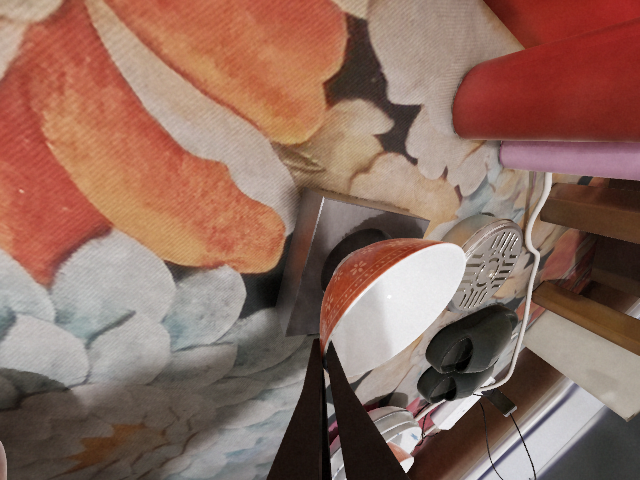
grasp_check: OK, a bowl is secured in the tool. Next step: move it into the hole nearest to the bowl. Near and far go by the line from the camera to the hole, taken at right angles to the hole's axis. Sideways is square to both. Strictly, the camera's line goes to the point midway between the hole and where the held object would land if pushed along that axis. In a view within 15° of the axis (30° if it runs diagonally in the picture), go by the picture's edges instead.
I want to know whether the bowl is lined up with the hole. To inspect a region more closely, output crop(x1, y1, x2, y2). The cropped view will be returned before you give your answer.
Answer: crop(270, 190, 430, 350)
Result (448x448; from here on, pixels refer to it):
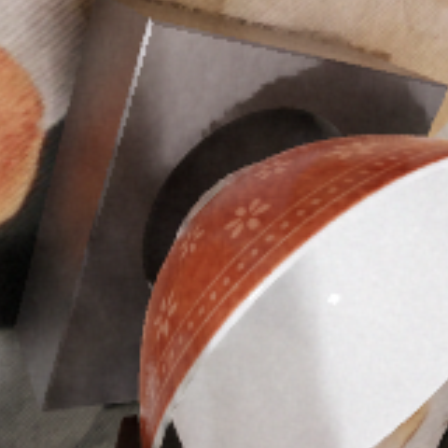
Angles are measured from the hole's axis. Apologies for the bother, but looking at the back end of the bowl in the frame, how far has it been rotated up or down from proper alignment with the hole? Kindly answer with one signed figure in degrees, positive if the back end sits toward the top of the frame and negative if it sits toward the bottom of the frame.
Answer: -2.2°
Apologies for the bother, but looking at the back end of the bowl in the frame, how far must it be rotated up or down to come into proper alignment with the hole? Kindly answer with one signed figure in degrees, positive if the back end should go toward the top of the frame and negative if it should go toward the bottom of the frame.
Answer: +2.2°
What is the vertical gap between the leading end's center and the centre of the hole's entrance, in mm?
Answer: 4.6
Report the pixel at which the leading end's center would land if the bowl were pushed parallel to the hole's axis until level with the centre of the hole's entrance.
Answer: (232, 219)
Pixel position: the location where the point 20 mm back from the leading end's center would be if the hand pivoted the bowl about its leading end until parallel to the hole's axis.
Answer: (282, 267)
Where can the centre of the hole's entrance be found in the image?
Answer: (255, 223)
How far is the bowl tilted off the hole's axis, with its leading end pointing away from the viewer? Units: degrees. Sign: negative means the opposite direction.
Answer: -9.4
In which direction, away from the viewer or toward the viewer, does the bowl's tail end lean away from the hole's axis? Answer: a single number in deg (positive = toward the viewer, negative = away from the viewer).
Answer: -9.4
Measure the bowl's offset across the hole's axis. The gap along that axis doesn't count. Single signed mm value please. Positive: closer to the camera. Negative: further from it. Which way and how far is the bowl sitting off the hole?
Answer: 7.9
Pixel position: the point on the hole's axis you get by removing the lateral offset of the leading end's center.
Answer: (264, 231)
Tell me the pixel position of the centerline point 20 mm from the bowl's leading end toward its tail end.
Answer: (285, 274)
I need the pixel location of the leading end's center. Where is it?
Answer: (241, 227)
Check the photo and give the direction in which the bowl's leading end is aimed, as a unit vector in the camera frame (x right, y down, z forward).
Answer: [-0.46, -0.51, 0.73]
